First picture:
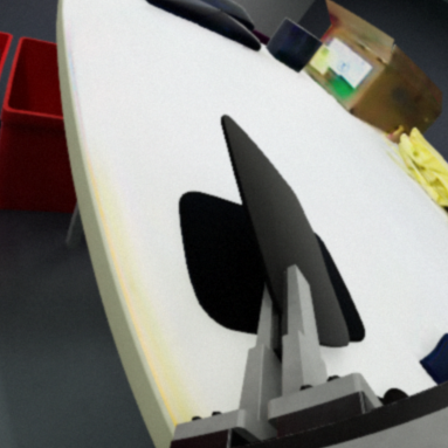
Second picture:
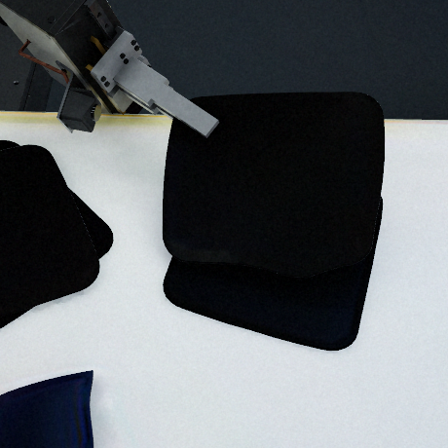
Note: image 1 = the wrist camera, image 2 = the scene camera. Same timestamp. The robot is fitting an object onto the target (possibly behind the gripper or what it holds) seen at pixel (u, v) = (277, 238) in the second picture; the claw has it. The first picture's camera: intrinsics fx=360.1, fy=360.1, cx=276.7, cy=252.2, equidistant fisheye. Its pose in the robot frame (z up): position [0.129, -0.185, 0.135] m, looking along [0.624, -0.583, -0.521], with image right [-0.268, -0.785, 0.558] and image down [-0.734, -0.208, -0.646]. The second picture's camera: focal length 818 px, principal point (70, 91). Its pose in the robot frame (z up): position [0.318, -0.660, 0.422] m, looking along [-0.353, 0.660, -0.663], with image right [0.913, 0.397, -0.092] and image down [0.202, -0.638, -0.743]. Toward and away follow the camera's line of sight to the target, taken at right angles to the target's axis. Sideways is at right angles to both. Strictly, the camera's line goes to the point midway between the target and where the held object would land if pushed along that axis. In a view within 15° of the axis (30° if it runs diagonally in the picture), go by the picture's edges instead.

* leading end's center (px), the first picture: (291, 238)
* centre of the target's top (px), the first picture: (276, 264)
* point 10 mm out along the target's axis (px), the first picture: (285, 255)
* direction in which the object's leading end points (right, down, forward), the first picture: [-0.86, 0.42, 0.29]
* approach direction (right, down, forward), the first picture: [-0.56, 0.65, 0.52]
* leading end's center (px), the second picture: (269, 179)
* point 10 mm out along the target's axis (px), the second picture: (278, 228)
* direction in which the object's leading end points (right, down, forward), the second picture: [0.35, 0.42, 0.84]
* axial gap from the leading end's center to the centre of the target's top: 33.0 mm
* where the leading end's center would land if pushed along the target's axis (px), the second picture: (265, 214)
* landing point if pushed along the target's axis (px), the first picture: (260, 273)

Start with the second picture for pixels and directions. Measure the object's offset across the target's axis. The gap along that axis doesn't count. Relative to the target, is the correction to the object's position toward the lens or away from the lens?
Toward the lens

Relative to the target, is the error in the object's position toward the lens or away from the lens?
Away from the lens

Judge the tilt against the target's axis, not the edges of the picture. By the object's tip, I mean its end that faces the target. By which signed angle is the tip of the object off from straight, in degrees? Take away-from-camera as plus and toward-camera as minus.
+24°

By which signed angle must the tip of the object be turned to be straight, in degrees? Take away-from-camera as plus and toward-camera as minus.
-24°

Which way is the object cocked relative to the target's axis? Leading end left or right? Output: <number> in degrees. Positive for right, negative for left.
10

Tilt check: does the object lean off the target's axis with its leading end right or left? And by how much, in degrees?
10° right

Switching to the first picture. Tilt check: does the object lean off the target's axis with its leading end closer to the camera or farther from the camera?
closer

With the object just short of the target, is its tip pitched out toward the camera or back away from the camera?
Out toward the camera
